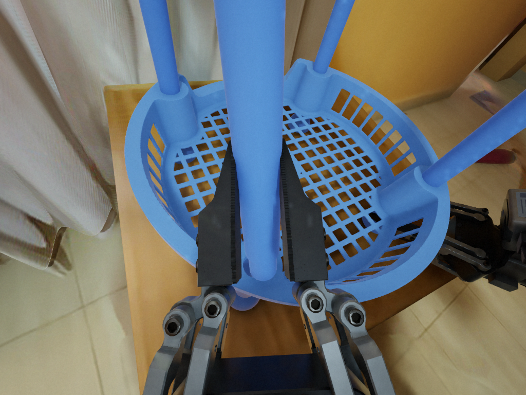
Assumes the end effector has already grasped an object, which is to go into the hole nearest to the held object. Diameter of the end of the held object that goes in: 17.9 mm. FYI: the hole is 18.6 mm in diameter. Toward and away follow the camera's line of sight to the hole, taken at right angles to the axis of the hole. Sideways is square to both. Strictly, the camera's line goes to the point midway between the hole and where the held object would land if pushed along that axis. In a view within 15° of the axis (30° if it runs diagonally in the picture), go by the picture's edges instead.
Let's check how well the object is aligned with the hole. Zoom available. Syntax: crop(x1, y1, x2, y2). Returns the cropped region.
crop(200, 190, 340, 330)
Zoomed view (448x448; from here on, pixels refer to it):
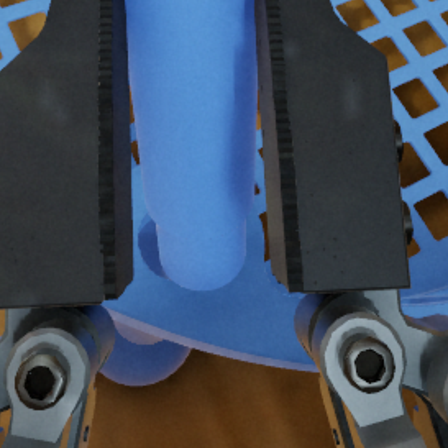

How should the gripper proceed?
Tilt the object's top 19° to the right and 12° nearer to the camera, pivoting on its leading end. Shift the object 6 mm to the left and 3 mm further from the camera. Then push it straight in.

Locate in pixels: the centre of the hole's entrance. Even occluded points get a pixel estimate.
(180, 238)

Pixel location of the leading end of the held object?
(202, 254)

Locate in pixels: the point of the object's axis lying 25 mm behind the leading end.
(198, 176)

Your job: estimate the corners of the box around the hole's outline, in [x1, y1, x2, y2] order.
[138, 197, 221, 282]

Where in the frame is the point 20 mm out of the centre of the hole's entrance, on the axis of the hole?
(193, 210)

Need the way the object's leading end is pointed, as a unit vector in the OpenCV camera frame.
[0.03, 0.79, 0.62]

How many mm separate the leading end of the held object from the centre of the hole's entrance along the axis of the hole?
9 mm

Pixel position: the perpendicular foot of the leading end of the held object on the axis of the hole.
(185, 227)

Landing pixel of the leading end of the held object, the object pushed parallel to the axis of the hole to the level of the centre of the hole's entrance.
(196, 264)
